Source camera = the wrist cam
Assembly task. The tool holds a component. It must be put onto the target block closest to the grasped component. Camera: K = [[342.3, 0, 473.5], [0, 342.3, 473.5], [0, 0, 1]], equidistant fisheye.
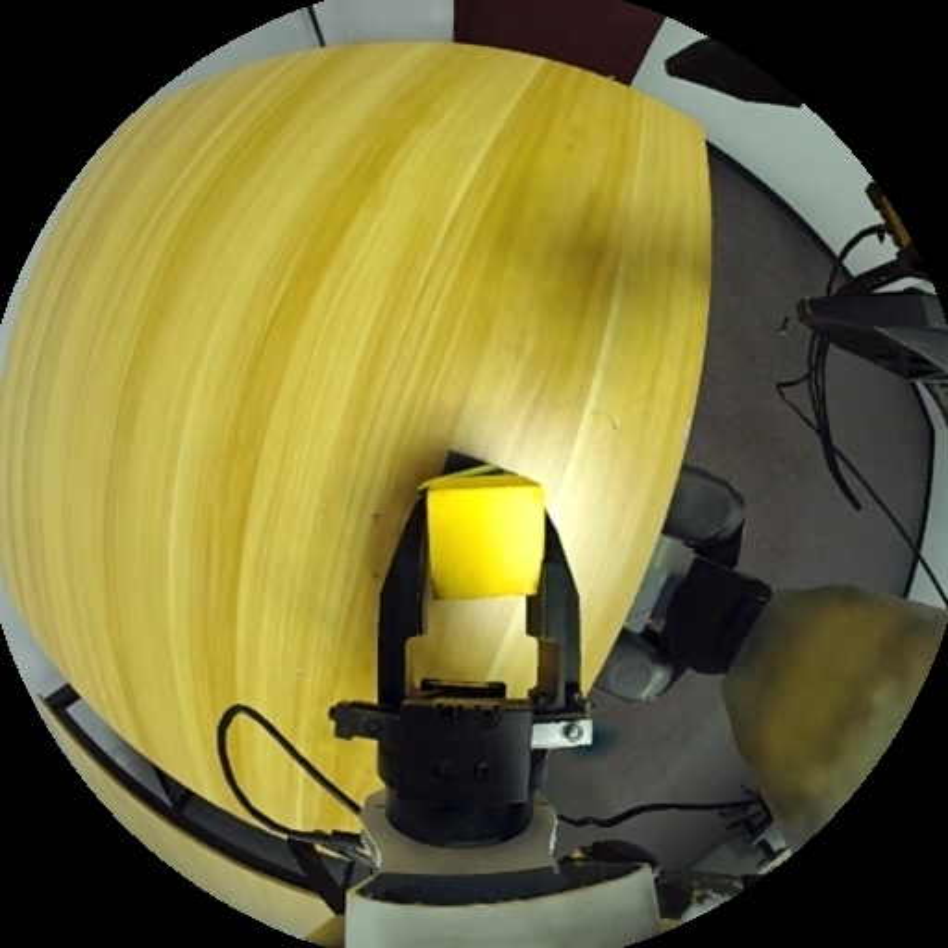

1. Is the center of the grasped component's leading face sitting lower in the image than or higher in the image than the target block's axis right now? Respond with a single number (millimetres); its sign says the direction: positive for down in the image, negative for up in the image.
-0.6
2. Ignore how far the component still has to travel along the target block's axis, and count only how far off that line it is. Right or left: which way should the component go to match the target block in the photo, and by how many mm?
Left, 4.2 mm
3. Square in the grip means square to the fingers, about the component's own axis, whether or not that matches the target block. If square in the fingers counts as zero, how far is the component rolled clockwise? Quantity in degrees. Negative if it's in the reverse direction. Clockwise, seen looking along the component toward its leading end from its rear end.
-6
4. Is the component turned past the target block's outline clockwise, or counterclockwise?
clockwise
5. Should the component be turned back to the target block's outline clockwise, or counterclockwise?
counterclockwise
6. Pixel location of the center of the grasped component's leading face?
[480, 520]
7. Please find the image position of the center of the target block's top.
[470, 521]
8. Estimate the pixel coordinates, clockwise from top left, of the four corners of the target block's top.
[415, 489], [502, 466], [524, 550], [439, 573]
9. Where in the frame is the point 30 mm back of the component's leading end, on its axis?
[485, 537]
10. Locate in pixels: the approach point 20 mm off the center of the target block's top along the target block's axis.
[472, 531]
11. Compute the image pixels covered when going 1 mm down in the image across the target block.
2.2
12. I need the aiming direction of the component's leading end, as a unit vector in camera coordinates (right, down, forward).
[-0.04, -0.07, 1.00]
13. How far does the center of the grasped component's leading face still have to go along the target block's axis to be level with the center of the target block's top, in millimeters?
Hard to tell from nearly end-on: probably 0 to 14 mm. A side view would help.
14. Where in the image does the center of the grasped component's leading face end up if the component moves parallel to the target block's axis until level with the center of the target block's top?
[480, 520]
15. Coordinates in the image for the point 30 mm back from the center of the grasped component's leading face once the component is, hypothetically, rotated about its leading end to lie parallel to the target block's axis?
[485, 536]
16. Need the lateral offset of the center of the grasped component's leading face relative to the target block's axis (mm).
4.3 mm
